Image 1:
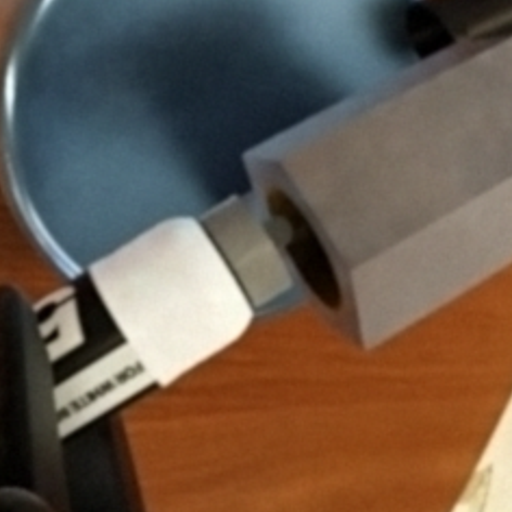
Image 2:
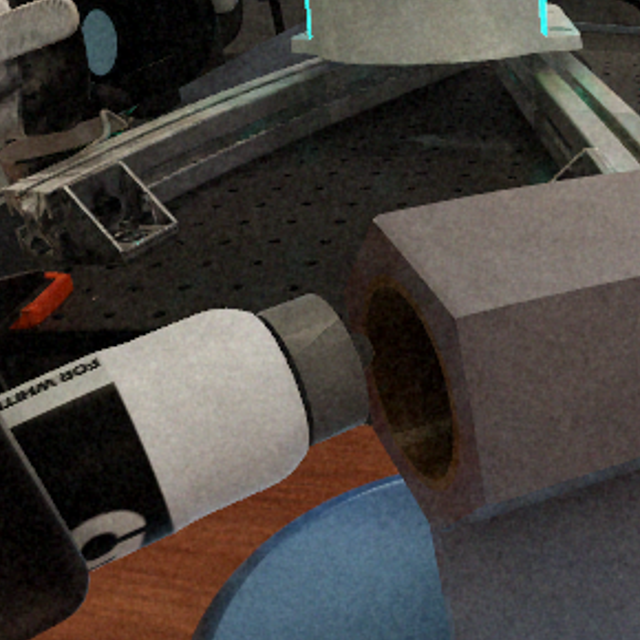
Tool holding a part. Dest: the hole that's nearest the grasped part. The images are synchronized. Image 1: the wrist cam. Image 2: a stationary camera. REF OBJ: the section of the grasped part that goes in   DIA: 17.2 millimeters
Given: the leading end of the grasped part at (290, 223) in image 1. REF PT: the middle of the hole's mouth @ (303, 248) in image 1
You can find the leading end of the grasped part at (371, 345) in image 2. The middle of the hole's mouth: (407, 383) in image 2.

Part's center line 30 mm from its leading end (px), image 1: (83, 353)
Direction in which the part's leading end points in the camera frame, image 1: [0.84, -0.52, -0.16]
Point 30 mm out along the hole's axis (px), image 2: (76, 487)
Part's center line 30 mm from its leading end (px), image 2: (63, 474)
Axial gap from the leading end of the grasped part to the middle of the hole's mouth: 1.0 mm
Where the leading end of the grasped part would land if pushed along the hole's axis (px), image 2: (381, 342)
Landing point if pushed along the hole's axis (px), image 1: (296, 219)
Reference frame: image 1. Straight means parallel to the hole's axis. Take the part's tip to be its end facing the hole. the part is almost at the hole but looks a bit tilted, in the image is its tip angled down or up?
its tip is angled up.
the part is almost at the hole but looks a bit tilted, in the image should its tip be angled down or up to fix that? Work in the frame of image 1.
its tip should be angled down.
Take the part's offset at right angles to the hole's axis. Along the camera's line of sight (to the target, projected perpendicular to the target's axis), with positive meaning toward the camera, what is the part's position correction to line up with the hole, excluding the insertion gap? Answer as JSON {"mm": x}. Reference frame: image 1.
{"mm": -4.4}
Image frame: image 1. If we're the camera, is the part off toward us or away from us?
toward us
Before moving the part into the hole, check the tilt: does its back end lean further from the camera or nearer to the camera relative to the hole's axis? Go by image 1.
Further
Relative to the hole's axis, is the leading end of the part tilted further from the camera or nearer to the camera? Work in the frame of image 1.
Nearer
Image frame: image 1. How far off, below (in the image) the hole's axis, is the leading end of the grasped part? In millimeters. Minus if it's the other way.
-3.5
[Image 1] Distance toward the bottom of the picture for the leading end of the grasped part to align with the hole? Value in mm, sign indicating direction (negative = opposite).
3.5
